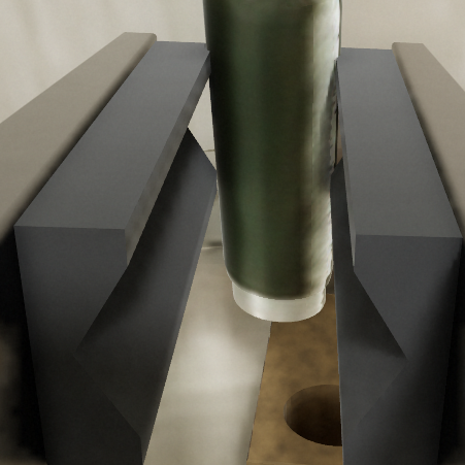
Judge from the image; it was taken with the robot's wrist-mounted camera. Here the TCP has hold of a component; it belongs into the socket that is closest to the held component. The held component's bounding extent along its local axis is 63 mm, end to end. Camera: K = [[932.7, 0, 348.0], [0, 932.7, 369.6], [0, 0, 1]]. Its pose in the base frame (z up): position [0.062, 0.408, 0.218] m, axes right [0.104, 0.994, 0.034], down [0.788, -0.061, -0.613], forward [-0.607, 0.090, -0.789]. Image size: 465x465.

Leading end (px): [279, 296]
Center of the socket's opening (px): [332, 414]
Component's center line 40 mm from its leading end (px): [274, 82]
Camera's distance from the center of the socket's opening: 17.1 cm
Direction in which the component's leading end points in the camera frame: [-0.04, 0.64, 0.76]
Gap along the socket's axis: 25.7 mm
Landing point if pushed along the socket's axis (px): [282, 389]
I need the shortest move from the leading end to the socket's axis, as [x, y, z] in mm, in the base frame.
[6.4, 8.7, 0.0]
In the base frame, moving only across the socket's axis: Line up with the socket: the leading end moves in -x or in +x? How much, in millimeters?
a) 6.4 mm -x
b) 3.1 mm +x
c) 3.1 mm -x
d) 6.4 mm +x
d
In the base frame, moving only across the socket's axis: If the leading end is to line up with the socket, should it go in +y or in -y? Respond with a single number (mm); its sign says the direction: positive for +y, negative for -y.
8.7
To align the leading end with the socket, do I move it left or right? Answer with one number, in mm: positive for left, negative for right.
-9.2
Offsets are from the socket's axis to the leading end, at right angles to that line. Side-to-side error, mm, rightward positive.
-9.2 mm
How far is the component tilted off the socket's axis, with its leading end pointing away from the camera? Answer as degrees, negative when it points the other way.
-2.3
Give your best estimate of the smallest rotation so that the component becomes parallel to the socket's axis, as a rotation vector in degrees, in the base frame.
[1, 2, 0]
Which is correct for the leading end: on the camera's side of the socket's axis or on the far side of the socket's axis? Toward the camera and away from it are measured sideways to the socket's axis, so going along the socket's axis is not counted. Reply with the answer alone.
Far side
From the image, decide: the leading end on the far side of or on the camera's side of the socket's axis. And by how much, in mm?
Far side, 5.7 mm
